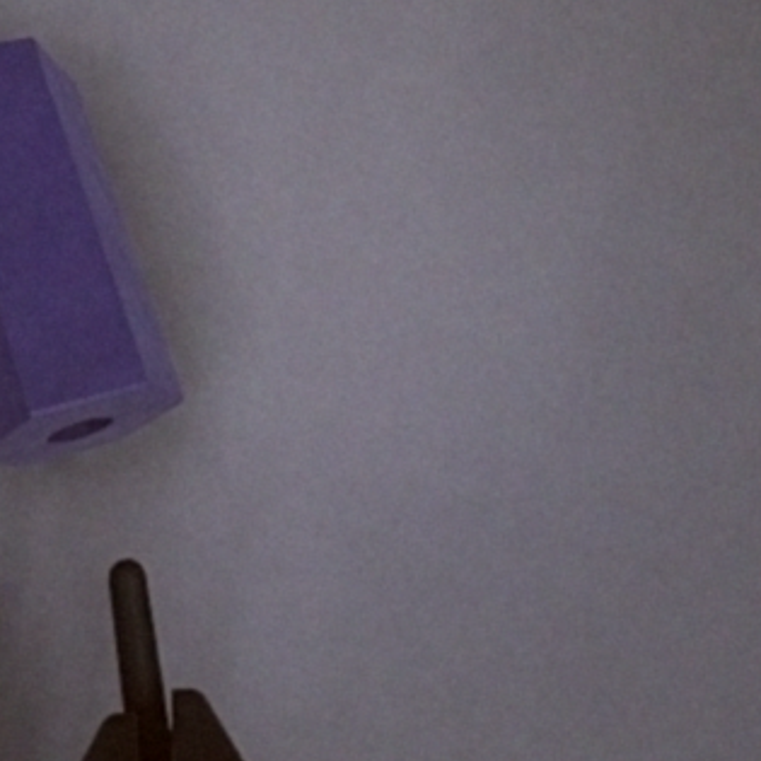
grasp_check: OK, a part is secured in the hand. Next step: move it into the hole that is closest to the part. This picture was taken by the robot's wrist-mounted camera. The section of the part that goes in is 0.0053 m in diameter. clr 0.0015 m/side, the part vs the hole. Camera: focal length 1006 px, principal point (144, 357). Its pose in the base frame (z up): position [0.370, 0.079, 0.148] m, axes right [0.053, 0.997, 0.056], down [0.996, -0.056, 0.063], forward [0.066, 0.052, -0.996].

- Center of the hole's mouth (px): (80, 430)
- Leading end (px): (124, 560)
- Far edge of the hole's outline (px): (82, 437)
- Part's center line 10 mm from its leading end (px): (137, 650)
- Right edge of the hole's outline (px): (113, 419)
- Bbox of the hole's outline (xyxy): [46, 417, 113, 442]
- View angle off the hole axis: 77°
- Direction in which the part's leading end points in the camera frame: [-0.13, -0.99, -0.09]
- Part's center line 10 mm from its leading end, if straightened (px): (154, 653)
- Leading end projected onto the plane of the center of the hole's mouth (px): (78, 414)

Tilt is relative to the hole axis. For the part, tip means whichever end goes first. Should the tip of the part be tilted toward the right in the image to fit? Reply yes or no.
no

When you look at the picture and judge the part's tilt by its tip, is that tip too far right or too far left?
The tip is too far right.

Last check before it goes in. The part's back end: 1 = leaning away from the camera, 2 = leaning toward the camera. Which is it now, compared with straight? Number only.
1

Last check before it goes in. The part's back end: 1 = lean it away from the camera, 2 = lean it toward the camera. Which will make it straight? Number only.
2

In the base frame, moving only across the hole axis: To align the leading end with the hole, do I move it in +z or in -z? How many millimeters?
7 mm -z

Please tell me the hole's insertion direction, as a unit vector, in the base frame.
[-0.91, -0.24, -0.35]

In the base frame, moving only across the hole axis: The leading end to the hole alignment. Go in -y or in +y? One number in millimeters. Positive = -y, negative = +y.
0

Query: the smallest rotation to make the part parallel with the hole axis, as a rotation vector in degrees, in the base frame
[2, -22, 10]

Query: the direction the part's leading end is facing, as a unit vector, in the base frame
[-1.00, -0.08, 0.02]

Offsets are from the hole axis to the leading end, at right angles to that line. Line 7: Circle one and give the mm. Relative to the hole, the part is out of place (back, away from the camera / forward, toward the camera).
Forward, toward the camera, 8 mm
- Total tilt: 24°
